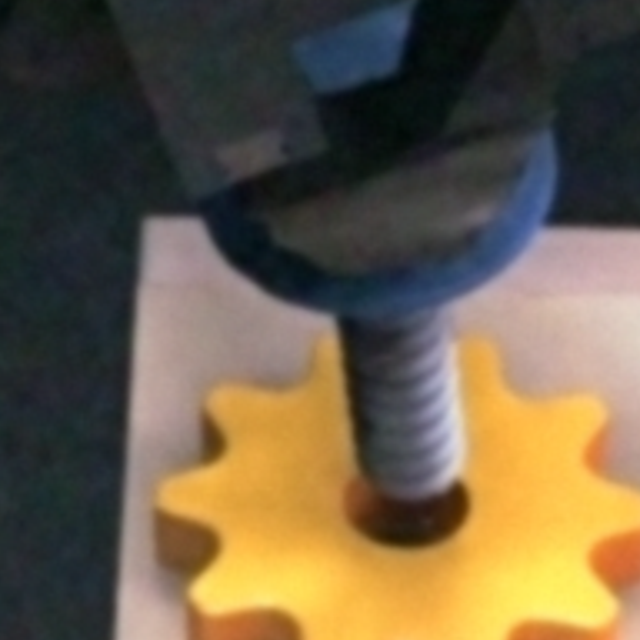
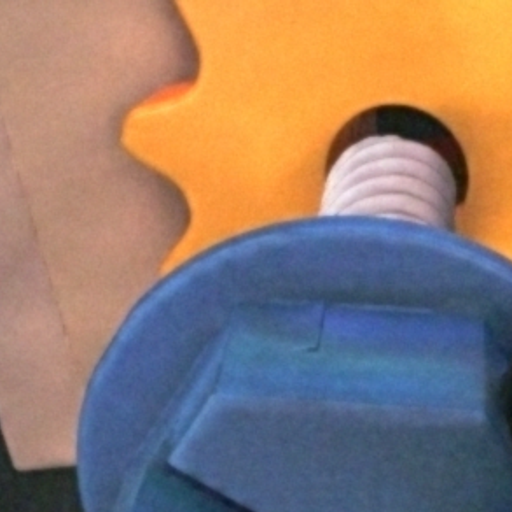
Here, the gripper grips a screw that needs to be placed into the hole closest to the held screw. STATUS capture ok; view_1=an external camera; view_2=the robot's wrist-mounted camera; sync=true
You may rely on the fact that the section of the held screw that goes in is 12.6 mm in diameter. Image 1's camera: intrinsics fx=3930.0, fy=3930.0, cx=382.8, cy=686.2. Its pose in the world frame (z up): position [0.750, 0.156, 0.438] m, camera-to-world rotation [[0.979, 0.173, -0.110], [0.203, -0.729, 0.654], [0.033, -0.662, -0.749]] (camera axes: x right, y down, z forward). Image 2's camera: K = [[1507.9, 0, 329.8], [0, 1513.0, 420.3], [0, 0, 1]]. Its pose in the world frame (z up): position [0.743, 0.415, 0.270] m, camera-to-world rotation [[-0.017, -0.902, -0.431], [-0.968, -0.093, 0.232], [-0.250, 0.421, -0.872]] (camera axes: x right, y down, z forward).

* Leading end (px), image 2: [384, 195]
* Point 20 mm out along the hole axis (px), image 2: [343, 247]
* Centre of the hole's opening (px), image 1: [406, 501]
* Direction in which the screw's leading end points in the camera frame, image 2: [0.08, -0.50, 0.86]
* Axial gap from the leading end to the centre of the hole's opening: 6.3 mm
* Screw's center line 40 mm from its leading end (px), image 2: [354, 422]
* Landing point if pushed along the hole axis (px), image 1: [407, 503]
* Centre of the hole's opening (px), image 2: [396, 177]
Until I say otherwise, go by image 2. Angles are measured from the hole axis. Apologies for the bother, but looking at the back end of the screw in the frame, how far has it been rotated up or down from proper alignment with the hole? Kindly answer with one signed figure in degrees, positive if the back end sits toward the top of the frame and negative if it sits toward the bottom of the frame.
-4.3°
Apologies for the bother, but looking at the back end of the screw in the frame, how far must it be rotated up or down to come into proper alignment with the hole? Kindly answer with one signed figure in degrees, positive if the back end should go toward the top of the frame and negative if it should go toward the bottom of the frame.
+4.3°
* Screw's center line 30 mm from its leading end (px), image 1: [387, 282]
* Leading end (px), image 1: [409, 461]
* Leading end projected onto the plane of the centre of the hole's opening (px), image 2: [399, 175]
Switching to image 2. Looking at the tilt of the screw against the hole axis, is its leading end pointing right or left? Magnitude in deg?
Left, 9.9°
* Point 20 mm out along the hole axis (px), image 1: [413, 365]
